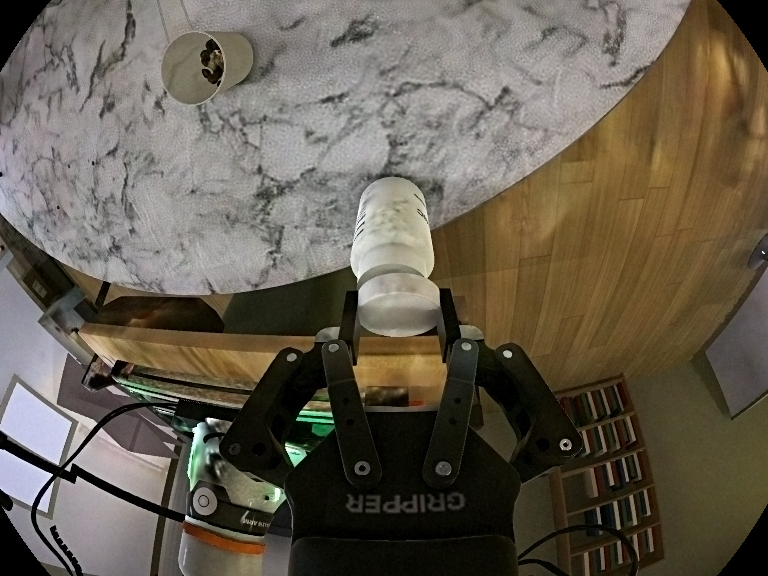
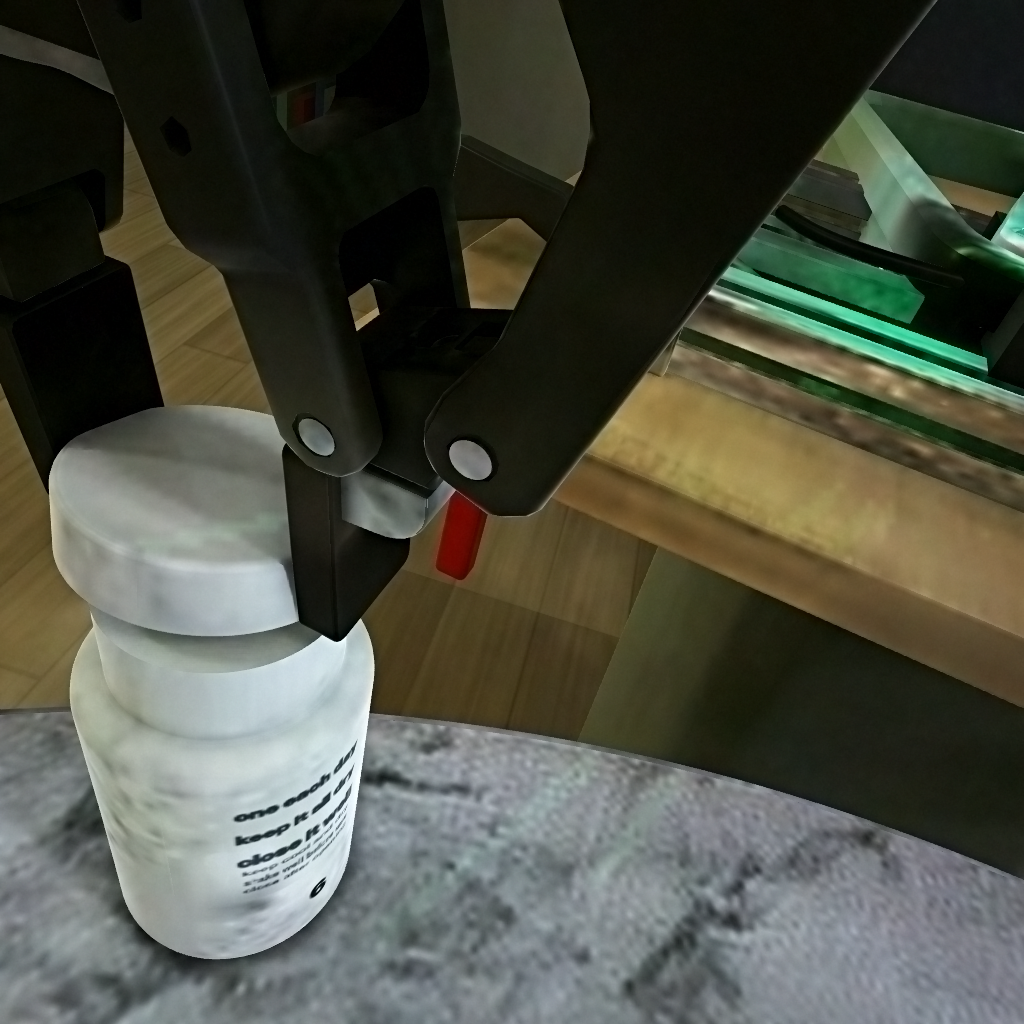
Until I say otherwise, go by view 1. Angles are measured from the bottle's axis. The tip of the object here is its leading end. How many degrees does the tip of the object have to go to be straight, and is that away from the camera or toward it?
8°, away from the camera

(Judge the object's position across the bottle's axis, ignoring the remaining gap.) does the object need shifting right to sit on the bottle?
no

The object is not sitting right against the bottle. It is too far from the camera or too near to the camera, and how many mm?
Too far from the camera, by 2 mm.
